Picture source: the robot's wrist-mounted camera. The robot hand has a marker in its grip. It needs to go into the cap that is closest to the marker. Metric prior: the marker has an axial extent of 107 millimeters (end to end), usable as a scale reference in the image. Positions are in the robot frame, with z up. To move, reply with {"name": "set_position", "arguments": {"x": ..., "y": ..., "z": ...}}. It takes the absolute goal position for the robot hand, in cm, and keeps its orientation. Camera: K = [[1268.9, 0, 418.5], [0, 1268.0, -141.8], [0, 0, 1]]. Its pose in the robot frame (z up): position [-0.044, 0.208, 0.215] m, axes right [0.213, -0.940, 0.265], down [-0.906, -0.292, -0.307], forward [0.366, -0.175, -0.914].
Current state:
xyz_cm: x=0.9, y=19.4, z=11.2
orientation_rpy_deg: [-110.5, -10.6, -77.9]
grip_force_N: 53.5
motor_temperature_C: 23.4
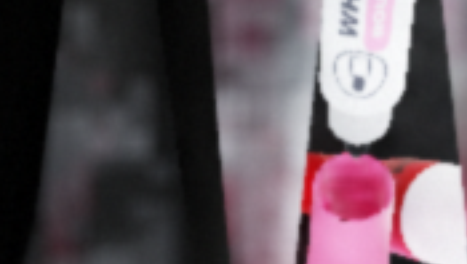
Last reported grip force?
53.5 N
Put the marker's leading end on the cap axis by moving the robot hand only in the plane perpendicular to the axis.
{"name": "set_position", "arguments": {"x": 0.9, "y": 19.4, "z": 11.2}}
